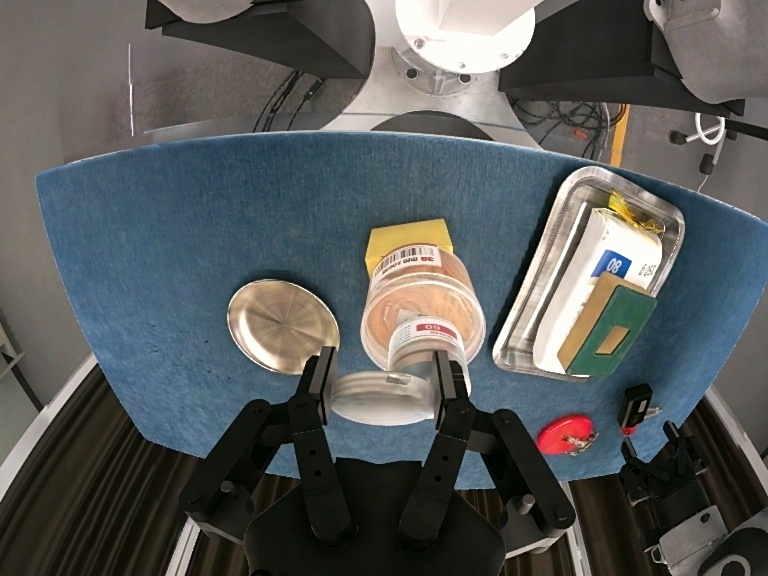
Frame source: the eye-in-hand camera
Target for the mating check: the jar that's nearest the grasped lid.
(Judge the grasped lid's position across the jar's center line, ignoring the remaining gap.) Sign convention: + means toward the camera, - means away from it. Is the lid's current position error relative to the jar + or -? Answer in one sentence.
The error is +.
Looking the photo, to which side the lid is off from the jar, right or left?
Left
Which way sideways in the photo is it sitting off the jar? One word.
left
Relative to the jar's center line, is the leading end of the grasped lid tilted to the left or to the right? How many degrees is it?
0°
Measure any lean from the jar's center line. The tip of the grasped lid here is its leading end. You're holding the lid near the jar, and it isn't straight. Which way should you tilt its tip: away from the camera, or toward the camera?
away
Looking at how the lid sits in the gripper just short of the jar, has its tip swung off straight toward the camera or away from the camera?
Its tip has swung 21° toward the camera.
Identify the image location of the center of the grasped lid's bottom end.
(383, 392)
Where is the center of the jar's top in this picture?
(428, 392)
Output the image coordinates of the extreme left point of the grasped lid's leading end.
(332, 390)
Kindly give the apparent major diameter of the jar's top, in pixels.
85 px
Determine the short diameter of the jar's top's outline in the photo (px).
57 px
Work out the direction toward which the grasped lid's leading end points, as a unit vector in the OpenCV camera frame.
[0.05, -0.77, 0.64]
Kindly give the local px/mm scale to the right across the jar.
1.8
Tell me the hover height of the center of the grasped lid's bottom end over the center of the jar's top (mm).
14.0 mm
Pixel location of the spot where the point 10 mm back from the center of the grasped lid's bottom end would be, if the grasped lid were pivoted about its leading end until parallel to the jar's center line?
(381, 406)
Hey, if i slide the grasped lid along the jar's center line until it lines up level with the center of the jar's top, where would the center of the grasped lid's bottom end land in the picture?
(384, 373)
